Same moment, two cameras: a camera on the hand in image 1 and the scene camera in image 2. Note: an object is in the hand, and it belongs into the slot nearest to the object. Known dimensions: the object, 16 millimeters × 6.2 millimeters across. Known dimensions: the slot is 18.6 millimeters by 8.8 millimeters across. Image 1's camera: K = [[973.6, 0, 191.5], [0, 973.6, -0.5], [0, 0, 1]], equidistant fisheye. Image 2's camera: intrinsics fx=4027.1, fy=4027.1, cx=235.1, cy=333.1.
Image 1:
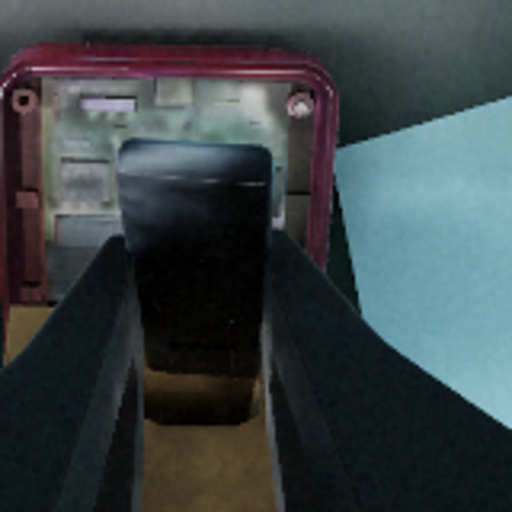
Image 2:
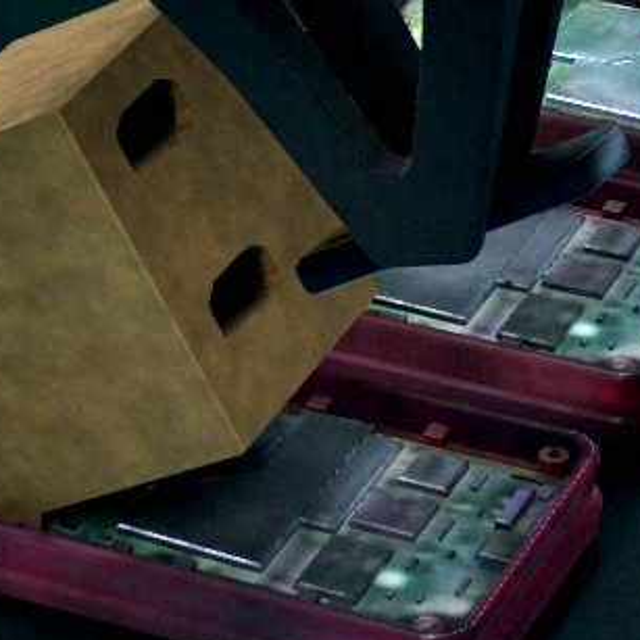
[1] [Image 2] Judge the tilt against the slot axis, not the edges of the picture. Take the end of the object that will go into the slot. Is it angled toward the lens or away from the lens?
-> Toward the lens

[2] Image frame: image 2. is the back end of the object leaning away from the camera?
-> yes

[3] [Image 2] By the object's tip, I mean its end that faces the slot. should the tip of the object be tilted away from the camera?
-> yes

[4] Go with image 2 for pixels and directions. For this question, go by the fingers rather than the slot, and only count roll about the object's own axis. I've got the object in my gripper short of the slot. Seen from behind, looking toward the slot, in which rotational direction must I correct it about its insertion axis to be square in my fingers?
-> Counter-clockwise

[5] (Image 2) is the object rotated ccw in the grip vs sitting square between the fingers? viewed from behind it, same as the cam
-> no

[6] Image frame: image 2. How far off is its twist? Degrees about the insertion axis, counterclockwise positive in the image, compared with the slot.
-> -7

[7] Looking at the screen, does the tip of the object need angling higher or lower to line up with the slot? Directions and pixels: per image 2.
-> Higher

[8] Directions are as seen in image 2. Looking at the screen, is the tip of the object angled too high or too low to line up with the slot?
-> Too low

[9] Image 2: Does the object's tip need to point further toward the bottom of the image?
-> No
